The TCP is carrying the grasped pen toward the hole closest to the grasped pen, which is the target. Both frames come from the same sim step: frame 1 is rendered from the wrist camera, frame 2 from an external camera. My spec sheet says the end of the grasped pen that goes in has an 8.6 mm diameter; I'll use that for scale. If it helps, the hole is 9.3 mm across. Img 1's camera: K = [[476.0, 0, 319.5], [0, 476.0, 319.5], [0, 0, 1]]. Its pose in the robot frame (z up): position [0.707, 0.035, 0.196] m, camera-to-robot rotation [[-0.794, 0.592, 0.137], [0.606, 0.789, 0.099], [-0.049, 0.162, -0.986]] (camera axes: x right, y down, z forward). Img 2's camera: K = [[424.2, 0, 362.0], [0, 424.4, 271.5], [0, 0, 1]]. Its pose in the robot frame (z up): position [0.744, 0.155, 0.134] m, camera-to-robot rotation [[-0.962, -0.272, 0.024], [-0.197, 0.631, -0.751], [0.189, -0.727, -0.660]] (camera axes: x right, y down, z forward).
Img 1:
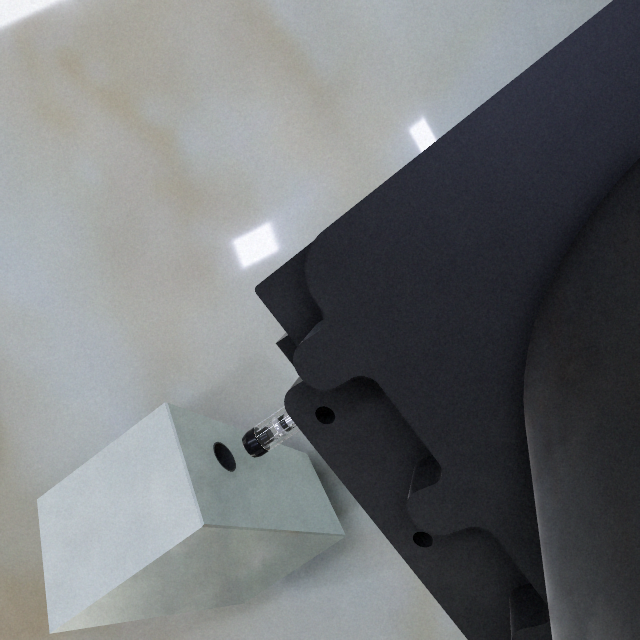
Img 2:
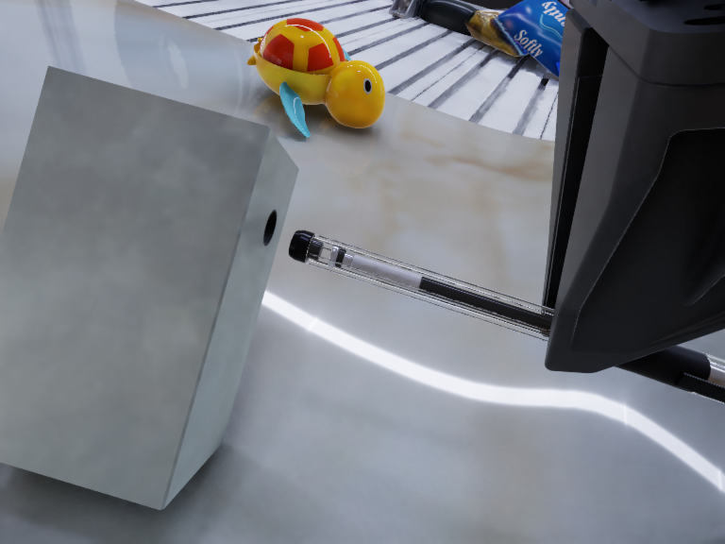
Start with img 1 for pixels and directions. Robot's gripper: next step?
Move the grasped pen 2.0 mm toward the top of the picture and 1.5 mm toward the viewer. Then guide it straight in.
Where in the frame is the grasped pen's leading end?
[248, 447]
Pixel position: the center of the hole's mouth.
[224, 456]
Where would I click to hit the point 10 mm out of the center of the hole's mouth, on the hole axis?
[250, 438]
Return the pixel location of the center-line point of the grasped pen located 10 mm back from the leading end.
[275, 429]
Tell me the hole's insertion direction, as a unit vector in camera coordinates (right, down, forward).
[-0.79, 0.59, 0.14]
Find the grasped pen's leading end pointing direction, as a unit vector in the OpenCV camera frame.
[-0.81, 0.57, 0.11]
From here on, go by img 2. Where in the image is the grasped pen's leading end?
[292, 242]
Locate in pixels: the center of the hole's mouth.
[270, 227]
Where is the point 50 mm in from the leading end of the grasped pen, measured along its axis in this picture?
[469, 299]
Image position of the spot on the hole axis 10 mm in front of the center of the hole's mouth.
[305, 237]
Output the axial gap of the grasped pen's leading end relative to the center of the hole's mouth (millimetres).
7.3 mm
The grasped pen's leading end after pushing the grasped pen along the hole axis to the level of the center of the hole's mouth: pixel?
[267, 235]
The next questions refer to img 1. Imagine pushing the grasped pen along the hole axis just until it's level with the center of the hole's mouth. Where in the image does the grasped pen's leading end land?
[230, 460]
